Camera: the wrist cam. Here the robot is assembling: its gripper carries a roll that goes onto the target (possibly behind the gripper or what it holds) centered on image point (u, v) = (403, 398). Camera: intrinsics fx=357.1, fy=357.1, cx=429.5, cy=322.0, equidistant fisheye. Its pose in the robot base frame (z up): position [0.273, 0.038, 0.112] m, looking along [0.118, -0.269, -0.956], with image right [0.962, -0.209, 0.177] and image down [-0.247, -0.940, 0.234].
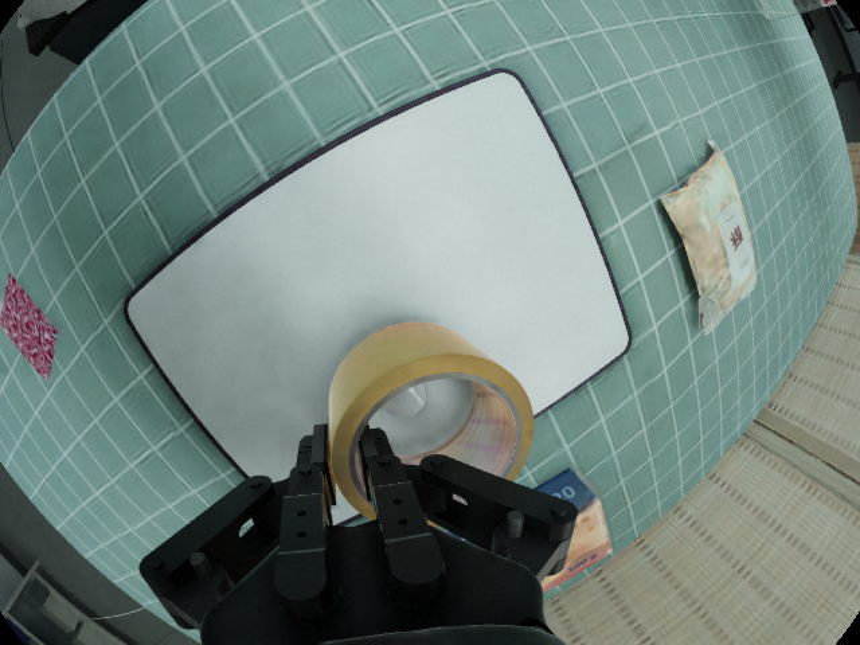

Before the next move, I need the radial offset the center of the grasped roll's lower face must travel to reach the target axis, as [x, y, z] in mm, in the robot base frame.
[-4.2, -0.5, 0.0]

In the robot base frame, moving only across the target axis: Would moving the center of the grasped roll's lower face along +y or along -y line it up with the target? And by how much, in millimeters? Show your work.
Move right ≈ -4.2 mm, along [1.00, 0.01, 0.00]
Move to the far side ≈ 0.4 mm, along [0.01, -1.00, 0.00]
y: -4.2 × 0.01 + 0.4 × -1.0 = -0.4 mm
So: -y, 0.4 mm

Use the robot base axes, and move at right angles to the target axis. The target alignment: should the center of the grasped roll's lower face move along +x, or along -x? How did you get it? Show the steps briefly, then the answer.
Move right ≈ -4.2 mm, along [1.00, 0.01, 0.00]
Move to the far side ≈ 0.4 mm, along [0.01, -1.00, 0.00]
x: -4.2 × 1.0 + 0.4 × 0.01 = -4.2 mm
So: -x

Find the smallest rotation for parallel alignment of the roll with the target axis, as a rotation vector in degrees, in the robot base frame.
[-1, -5, 0]

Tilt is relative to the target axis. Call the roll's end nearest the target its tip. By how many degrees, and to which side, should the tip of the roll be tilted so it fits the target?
5° to the right

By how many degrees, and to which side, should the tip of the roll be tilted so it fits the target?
5° to the right
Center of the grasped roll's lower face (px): [412, 401]
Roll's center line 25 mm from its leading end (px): [422, 422]
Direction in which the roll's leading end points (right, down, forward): [-0.27, -0.23, 0.93]
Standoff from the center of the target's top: 8.1 mm
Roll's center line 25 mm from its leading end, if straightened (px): [418, 422]
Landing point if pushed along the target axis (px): [410, 395]
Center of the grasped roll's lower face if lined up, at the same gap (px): [405, 404]
